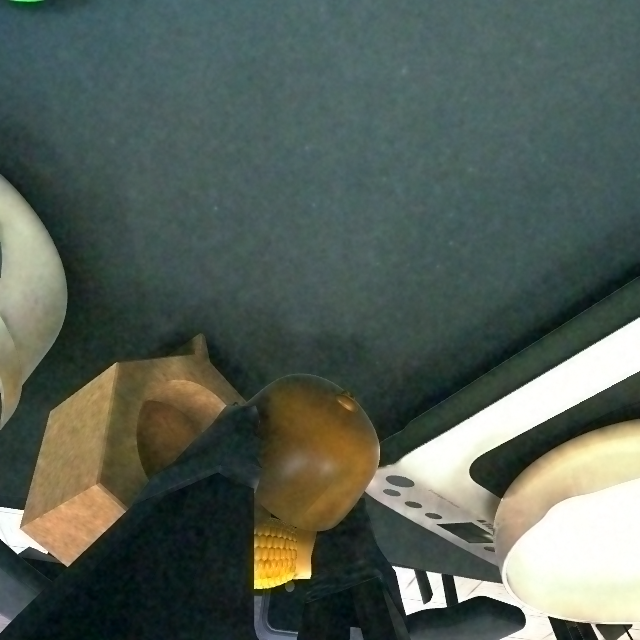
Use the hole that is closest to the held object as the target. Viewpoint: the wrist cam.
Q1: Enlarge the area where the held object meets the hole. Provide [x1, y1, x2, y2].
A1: [70, 260, 450, 640]
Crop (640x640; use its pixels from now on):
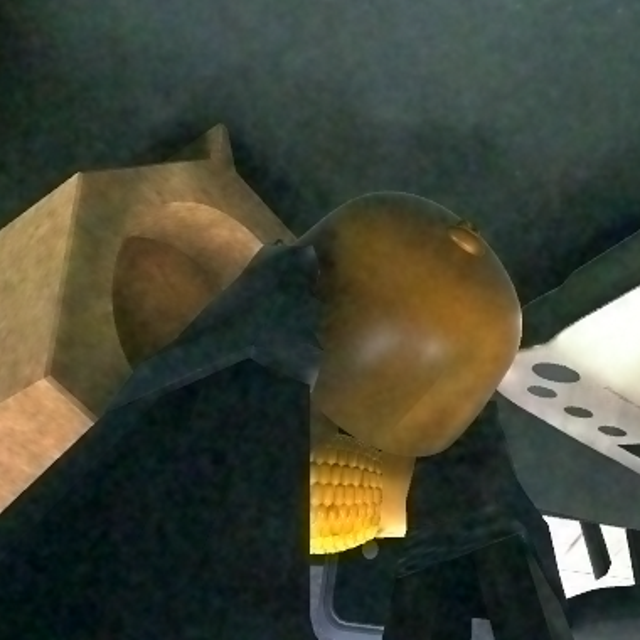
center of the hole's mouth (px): (219, 310)
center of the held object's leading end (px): (363, 347)
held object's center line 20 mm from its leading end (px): (434, 275)
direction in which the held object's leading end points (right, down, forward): [-0.64, 0.72, 0.27]
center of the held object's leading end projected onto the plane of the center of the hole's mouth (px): (244, 402)
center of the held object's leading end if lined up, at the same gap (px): (331, 249)
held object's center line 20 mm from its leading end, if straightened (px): (451, 306)
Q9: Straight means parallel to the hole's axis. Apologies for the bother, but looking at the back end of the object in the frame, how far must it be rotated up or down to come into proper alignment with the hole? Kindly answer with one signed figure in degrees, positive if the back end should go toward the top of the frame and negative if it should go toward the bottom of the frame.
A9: -17.1°
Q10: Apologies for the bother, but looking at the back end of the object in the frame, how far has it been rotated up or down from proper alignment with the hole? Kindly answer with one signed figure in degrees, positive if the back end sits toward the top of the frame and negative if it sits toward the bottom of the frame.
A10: +17.1°
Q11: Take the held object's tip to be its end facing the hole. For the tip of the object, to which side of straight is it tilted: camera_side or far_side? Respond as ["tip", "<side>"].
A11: ["tip", "camera_side"]
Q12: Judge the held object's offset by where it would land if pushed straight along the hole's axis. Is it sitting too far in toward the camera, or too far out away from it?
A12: Too far in toward the camera
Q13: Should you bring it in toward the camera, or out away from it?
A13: Out away from it
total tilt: 17.4 degrees
